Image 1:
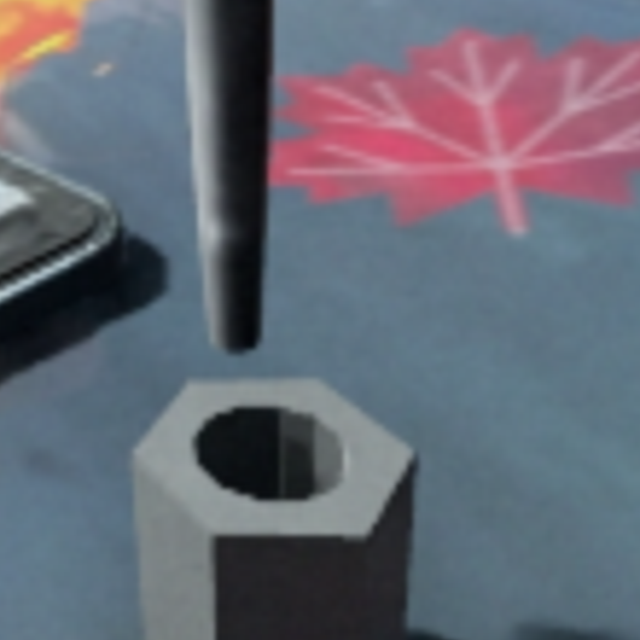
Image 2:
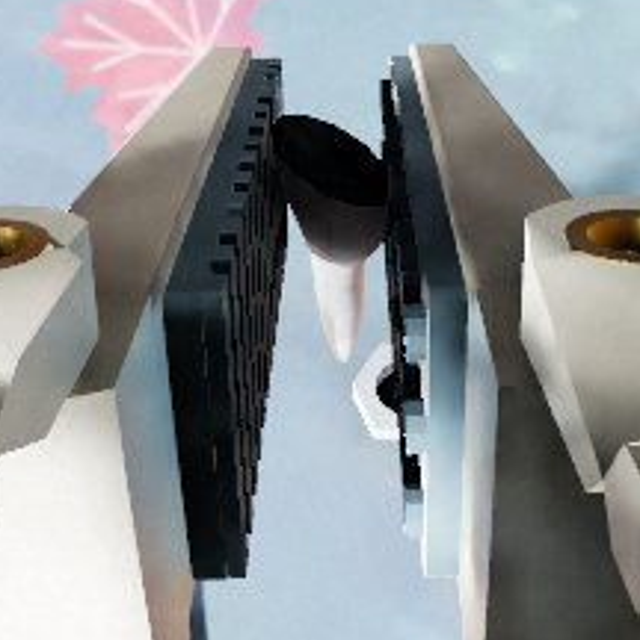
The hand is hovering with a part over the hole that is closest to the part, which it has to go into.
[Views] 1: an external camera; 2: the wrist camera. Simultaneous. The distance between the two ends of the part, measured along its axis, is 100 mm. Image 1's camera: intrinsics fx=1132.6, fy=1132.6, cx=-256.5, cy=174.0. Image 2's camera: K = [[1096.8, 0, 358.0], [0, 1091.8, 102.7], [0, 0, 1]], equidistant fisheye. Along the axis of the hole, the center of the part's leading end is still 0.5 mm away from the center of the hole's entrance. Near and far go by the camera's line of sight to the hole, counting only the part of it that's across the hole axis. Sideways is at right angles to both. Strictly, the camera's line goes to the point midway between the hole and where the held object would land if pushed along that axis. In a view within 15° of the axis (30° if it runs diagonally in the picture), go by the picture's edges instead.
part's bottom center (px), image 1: (234, 338)
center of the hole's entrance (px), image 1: (269, 451)
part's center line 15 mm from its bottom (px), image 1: (230, 159)
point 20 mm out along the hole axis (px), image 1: (267, 183)
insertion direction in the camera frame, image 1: [0.21, 0.88, 0.44]
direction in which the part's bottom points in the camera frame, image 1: [0.21, 0.87, 0.44]
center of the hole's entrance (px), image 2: (403, 386)
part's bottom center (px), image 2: (344, 351)
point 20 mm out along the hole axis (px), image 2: (408, 370)
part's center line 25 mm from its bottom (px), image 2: (342, 325)
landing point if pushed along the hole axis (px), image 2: (344, 351)
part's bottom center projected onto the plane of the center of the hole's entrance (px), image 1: (234, 343)
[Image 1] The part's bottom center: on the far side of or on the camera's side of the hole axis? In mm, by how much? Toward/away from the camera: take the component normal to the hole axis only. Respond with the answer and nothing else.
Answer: 11.5 mm to the far side
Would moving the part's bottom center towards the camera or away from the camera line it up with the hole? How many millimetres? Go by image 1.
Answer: 11.5 mm towards
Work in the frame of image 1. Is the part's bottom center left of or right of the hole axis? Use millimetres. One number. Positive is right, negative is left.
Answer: -2.1
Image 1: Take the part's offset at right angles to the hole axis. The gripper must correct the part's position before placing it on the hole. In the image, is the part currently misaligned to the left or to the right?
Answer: To the left
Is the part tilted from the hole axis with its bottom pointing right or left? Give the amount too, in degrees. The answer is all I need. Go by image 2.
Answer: 0.3° left
